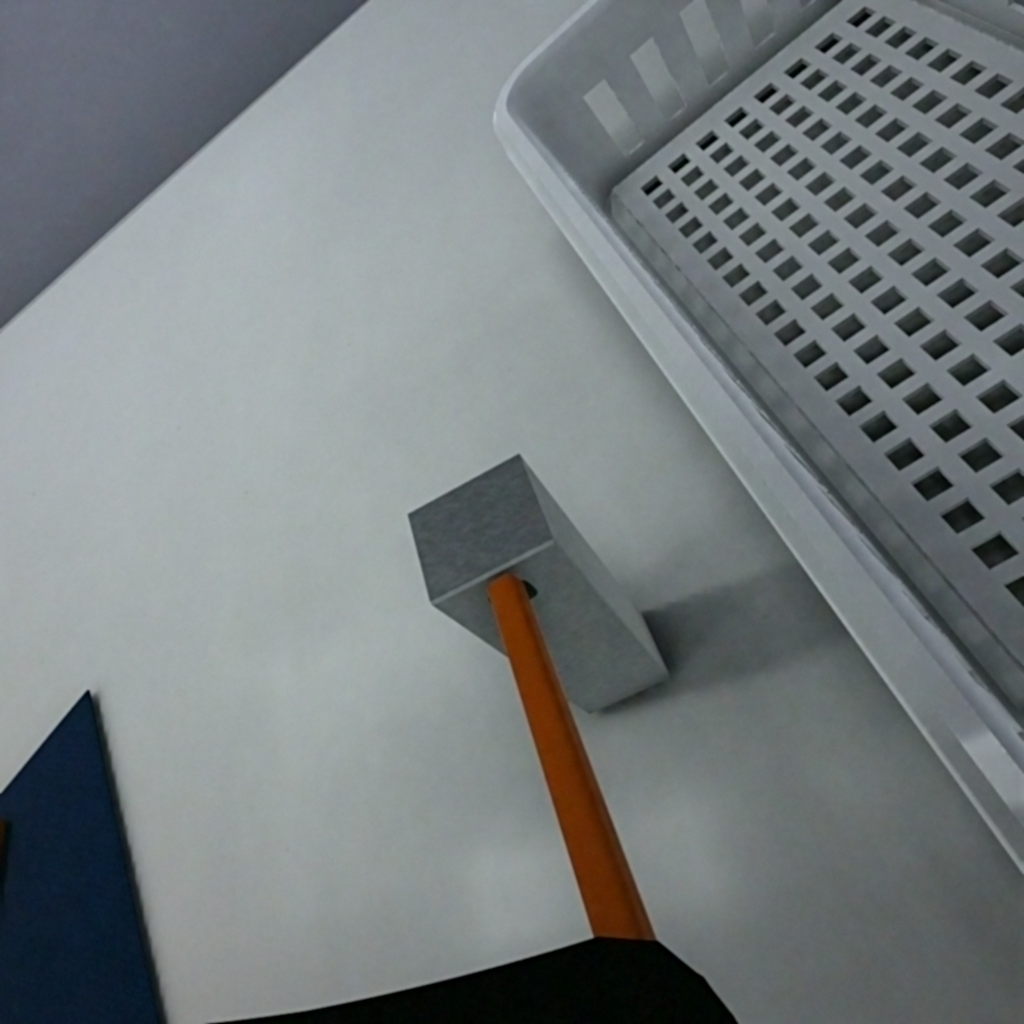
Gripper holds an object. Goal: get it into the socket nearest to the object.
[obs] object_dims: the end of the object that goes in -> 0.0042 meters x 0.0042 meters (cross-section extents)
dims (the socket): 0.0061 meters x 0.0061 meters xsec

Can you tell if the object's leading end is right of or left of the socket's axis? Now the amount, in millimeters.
left, 1 mm

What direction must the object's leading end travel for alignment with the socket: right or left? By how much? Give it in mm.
right, 1 mm
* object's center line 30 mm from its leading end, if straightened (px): (585, 825)

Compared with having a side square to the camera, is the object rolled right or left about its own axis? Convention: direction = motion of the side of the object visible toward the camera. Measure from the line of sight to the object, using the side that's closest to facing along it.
left

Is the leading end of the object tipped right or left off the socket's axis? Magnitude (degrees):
0°
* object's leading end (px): (504, 582)
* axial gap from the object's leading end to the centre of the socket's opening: 1 mm
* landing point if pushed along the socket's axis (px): (501, 574)

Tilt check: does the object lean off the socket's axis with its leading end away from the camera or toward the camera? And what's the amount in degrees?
away, 1°
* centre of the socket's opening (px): (513, 595)

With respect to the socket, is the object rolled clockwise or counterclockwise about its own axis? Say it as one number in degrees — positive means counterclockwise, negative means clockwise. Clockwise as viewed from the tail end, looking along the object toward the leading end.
7

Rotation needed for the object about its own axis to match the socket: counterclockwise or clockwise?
clockwise

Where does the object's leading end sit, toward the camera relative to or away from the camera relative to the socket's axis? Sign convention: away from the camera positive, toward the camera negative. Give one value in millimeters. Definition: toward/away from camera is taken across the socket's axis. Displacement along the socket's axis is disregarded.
-6
